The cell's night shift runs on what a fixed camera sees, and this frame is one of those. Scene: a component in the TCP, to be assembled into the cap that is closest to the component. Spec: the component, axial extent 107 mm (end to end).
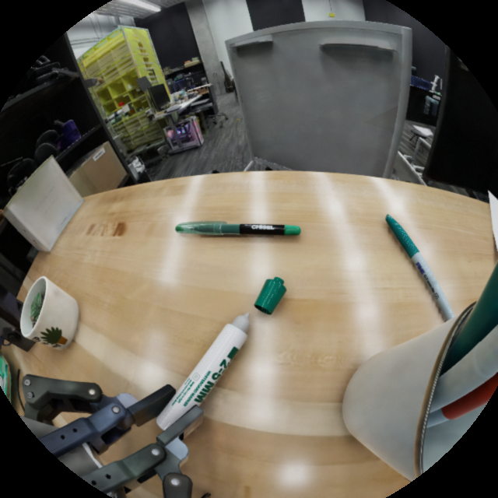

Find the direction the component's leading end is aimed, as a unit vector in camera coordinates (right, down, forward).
[0.53, -0.70, 0.49]
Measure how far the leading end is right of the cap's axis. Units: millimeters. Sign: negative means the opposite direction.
-7.5
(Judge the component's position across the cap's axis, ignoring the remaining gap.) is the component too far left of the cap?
yes
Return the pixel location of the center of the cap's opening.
(262, 309)
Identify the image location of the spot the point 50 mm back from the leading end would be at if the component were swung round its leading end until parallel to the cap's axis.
(212, 370)
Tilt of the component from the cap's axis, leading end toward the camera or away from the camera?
Away
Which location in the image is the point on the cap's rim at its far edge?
(261, 311)
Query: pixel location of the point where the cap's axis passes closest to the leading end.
(258, 317)
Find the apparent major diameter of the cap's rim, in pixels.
19 px
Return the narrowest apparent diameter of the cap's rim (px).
4 px
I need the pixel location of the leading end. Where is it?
(248, 312)
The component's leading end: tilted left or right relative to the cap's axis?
Right
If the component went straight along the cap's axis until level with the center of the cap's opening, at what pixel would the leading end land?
(253, 305)
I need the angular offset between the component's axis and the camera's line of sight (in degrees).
76°
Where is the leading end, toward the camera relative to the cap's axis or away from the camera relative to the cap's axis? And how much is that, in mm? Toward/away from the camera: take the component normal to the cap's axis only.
Can't tell exactly from this view: probably between 1.0 mm toward and 13.0 mm away. I'd look again from closer, or from another side.
